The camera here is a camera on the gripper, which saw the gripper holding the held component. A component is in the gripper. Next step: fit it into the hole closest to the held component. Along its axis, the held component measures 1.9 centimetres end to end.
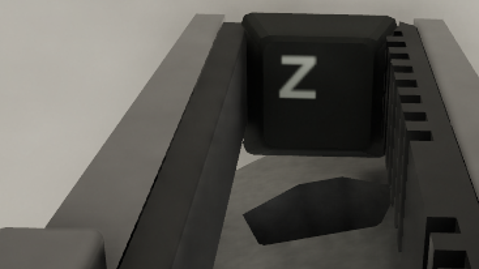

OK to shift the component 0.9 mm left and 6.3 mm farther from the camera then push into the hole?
No. That move goes the wrong way. Tilt the component's tail end 13° left, pivoting on its leading end. Shift the component 0.9 mm left and 6.3 mm closer to the camera. Then push it straight in.
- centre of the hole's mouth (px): (319, 206)
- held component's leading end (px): (316, 160)
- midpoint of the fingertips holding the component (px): (318, 67)
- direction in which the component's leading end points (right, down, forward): [-0.02, 0.92, 0.39]
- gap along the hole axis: 2.8 mm
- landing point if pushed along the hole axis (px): (321, 180)
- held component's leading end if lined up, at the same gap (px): (315, 186)
